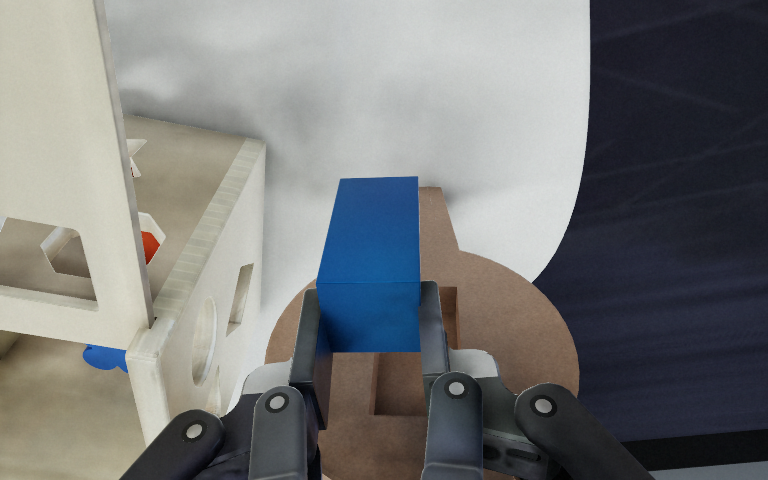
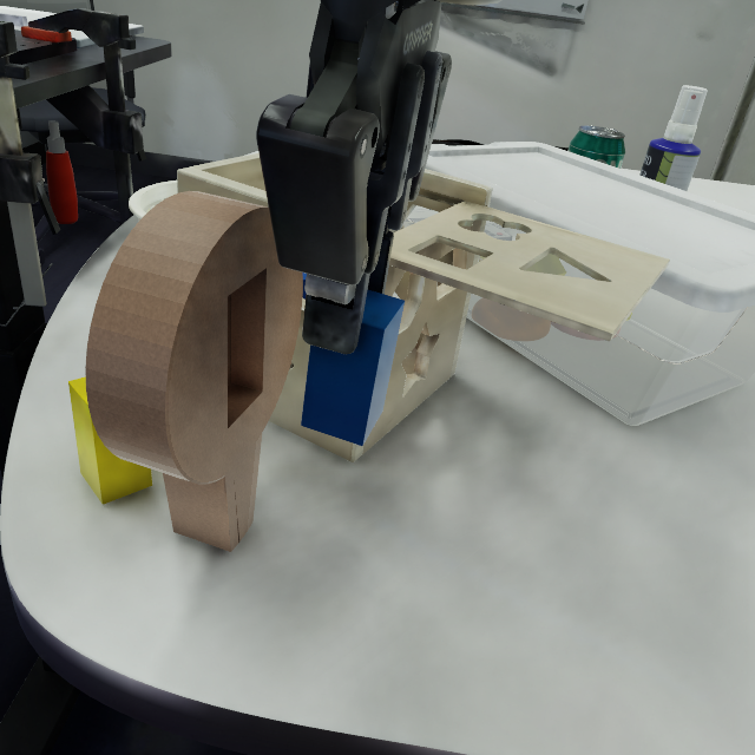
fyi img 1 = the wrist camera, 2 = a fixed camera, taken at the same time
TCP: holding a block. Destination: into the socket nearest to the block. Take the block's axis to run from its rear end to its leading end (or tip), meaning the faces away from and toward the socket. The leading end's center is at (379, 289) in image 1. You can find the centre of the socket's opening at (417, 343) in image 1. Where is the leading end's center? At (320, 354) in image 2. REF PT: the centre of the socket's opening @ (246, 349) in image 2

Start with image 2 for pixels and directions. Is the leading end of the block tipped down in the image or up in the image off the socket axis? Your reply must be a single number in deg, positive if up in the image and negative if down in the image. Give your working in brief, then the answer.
Leading end at (320, 354)
20 mm back along its center line: (363, 368)
If it were straight, that would be at (363, 366)
The difference has a component of 1.8 px down in the image
At about 2.34 px/mm, that's 1.8 / 2.34 = 0.8 mm
Its rear end leans asin(0.8 / 20) = 2° that way, so its leading end points up in the image
Answer: +2

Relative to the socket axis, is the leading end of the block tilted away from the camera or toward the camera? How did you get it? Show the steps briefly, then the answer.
Leading end at (320, 354)
20 mm back along its center line: (363, 368)
If it were straight, that would be at (363, 366)
The difference has a component of 0.3 px away from the camera
At about 0.55 px/mm, that's 0.3 / 0.55 = 0.5 mm
Its rear end leans asin(0.5 / 20) = 1° that way, so its leading end points toward the camera
Answer: Toward

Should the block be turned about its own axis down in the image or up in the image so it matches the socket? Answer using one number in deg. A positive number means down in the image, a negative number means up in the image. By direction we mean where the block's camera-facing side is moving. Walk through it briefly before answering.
Across its leading end, its midline runs from (313, 408) to (328, 294)
Matched to the socket, that would run from (312, 409) to (328, 293)
So it's rolled about 1° down in the image
Answer: -1

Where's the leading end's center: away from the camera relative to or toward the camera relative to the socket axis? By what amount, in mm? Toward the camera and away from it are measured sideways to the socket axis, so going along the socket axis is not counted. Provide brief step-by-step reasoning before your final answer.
Image 2: leading end at (320, 354), socket at (246, 349)
Image 1: leading end at (379, 289), socket at (417, 343)
Let g be the gap along the axis, d the offset away from image 2's camera, and s the offset downward in image 2
s ≈ -6.0 mm
In image 2 it looks 30.6 mm out along the axis: 0.92 g + 0.4 d = 30.6
In image 1 it looks -13.1 mm across the axis (right is positive): -0.83 d + 0.55 s = -13.1
Solving: g = 28.1 mm, d = 11.8 mm
Answer: 11.8 mm away
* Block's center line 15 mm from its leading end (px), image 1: (376, 256)
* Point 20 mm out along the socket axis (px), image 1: (417, 307)
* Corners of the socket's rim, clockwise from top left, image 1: (380, 286), (456, 286), (465, 417), (368, 415)
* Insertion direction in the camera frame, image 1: [0.06, 0.77, 0.63]
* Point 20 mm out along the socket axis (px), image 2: (290, 360)
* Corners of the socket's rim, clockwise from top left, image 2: (227, 296), (266, 267), (262, 392), (227, 429)
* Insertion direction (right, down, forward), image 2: [-0.94, -0.26, 0.21]
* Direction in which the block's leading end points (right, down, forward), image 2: [-0.94, -0.30, 0.18]
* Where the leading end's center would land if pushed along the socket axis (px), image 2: (260, 338)
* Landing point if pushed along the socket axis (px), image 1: (384, 340)

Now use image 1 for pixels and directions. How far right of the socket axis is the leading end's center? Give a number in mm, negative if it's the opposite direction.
-13.0

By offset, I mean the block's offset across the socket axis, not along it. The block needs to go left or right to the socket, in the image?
Right
